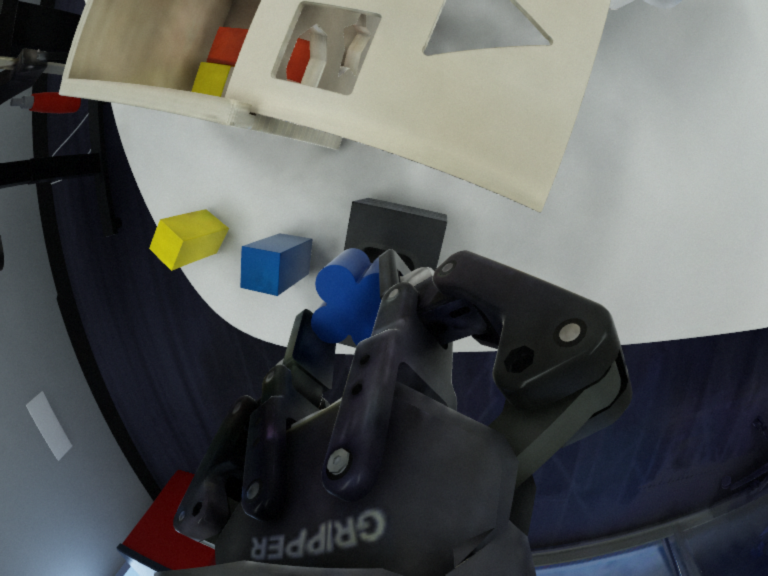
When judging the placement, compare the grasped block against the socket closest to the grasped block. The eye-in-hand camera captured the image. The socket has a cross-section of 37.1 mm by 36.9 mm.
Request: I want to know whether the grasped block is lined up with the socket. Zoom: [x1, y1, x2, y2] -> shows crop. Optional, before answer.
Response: [270, 190, 430, 350]
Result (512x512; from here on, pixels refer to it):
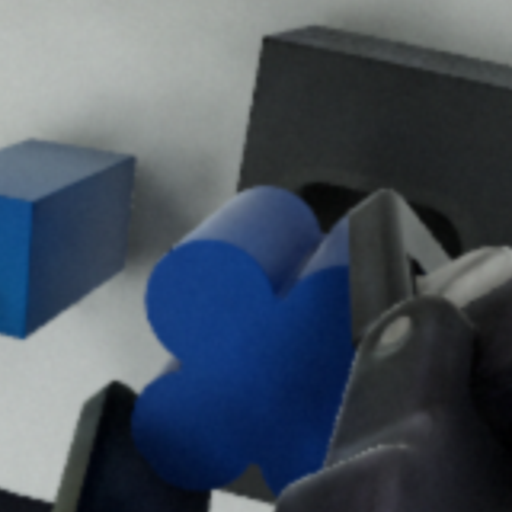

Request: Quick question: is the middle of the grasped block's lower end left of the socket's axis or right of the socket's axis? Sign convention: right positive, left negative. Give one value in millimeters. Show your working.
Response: Leading end at [313, 303], socket at [358, 285]
Gap along the axis ≈ 36.7 mm
Pushed straight in, it lands at [352, 249]
Its miss has a component of 5.5 px left
Scale that way ≈ 5.08 px/mm
Offset = 5.5 / 5.08 = 1.1 mm
=> -1.1

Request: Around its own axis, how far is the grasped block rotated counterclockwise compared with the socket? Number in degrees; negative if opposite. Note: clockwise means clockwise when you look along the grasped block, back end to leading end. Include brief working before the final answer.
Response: Across its leading end, its midline runs from [208, 282] to [420, 324]
Matched to the socket, that would run from [208, 280] to [420, 326]
So it's rolled about 1° counterclockwise
=> 1

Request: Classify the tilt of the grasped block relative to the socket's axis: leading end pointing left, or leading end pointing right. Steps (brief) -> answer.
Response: Leading end at [313, 303]
30 mm back along its center line: [280, 362]
If it were straight, that would be at [268, 364]
The difference has a component of 11.8 px right
At about 7.03 px/mm, that's 11.8 / 7.03 = 1.7 mm
Its back end leans asin(1.7 / 30) = 3° that way, so its leading end points left
=> left

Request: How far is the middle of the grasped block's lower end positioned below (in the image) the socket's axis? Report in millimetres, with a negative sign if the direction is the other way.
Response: -7.2
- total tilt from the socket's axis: 3°
